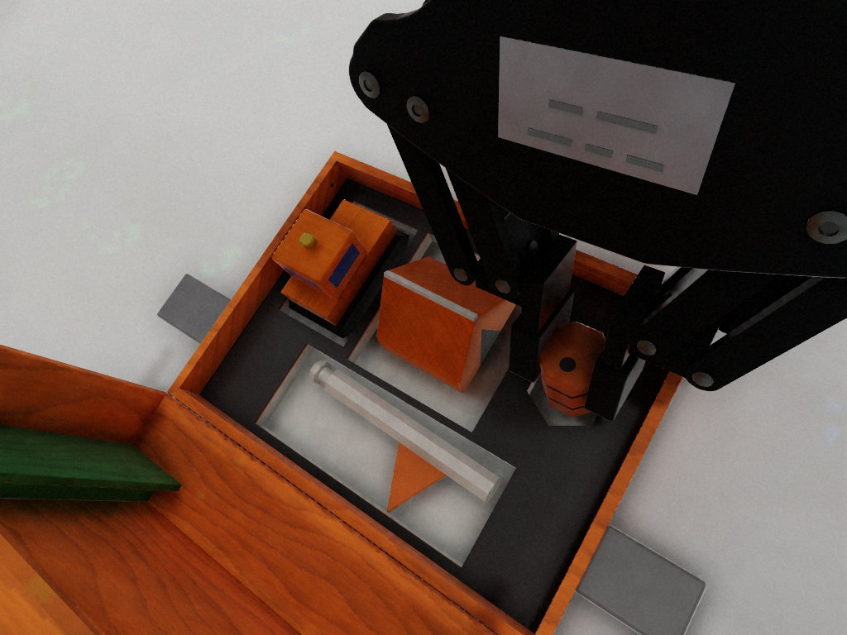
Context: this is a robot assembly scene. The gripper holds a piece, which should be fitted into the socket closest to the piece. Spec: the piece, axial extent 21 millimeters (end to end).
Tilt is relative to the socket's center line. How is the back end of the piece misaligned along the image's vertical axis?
Tilted up
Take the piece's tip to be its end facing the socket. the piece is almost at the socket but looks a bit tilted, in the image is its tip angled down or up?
its tip is angled down.
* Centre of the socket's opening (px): [568, 389]
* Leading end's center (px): [575, 386]
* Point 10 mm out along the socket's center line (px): [567, 380]
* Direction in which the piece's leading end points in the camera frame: [0.24, 0.46, 0.86]
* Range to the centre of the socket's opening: 14.9 cm
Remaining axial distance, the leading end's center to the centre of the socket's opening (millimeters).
Hard to tell when looking along the axis: about 0 to 8 mm. A side view would settle it.
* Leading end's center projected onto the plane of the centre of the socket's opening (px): [575, 388]
